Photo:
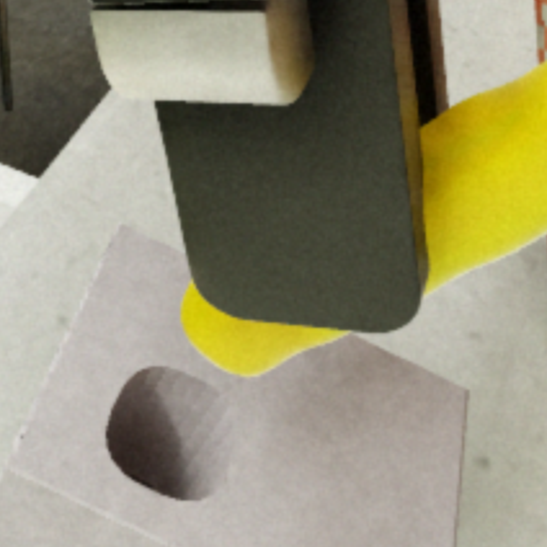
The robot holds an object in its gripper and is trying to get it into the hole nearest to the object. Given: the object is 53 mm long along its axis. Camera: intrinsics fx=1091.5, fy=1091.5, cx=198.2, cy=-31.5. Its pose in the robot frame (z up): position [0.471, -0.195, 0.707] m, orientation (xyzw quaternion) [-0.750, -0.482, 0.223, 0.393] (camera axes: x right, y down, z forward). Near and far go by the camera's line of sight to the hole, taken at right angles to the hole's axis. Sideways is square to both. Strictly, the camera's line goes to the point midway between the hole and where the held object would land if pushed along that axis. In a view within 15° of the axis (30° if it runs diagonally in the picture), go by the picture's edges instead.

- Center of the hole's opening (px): (174, 431)
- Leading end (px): (216, 323)
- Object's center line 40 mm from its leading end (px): (503, 169)
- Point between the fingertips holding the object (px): (324, 245)
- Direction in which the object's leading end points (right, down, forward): [-0.64, 0.53, 0.55]
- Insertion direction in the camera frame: [-0.33, 0.74, 0.59]
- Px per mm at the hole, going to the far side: 7.2
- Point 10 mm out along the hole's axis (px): (201, 389)
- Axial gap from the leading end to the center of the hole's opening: 0.022 m
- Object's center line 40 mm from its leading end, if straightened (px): (369, 78)
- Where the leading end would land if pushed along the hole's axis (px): (154, 423)
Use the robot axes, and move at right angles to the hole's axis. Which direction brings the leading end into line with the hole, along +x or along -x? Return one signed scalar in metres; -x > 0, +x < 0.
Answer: -0.002
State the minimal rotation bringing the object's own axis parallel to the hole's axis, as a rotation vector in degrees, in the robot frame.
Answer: [16, -14, 1]
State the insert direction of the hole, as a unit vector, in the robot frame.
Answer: [-0.16, -0.24, -0.96]
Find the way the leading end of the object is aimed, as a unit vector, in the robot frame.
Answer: [-0.39, -0.49, -0.78]
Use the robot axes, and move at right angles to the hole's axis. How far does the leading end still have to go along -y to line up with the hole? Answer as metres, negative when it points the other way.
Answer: -0.002
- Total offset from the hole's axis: 0.003 m
